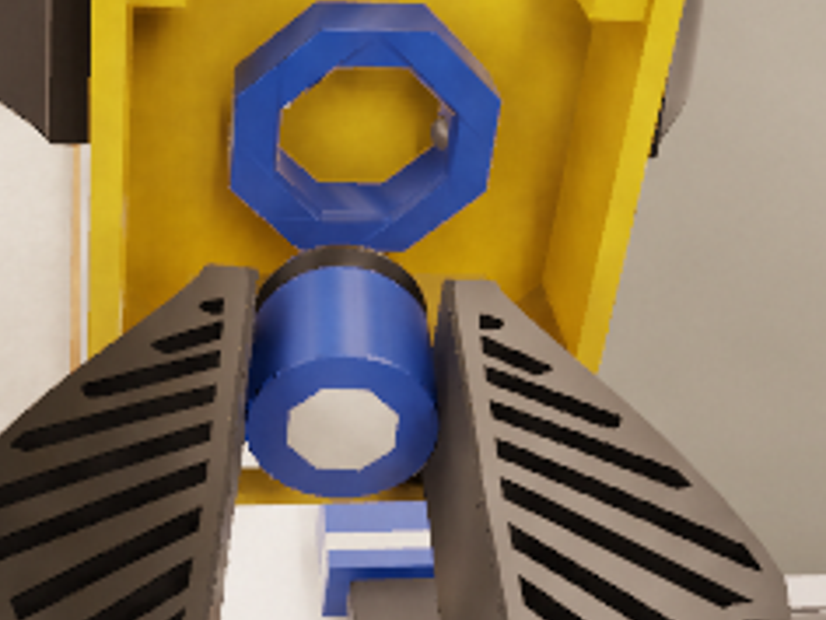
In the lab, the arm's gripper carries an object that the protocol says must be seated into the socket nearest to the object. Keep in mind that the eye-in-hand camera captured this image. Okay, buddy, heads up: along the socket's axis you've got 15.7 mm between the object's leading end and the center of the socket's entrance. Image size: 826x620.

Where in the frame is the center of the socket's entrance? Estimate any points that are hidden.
(364, 146)
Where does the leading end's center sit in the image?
(339, 303)
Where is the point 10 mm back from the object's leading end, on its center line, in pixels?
(340, 364)
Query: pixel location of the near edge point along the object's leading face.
(326, 238)
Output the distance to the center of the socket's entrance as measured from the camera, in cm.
15.9 cm
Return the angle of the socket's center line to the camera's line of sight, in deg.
35.8
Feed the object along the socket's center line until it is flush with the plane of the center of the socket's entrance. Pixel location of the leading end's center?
(326, 224)
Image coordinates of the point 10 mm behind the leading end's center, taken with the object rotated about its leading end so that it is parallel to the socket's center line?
(349, 363)
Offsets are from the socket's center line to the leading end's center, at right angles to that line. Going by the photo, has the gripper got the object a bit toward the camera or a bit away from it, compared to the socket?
A bit away from the camera, 11.5 mm.
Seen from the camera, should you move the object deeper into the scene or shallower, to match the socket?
Shallower
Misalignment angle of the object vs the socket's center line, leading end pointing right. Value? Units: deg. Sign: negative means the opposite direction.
5.6
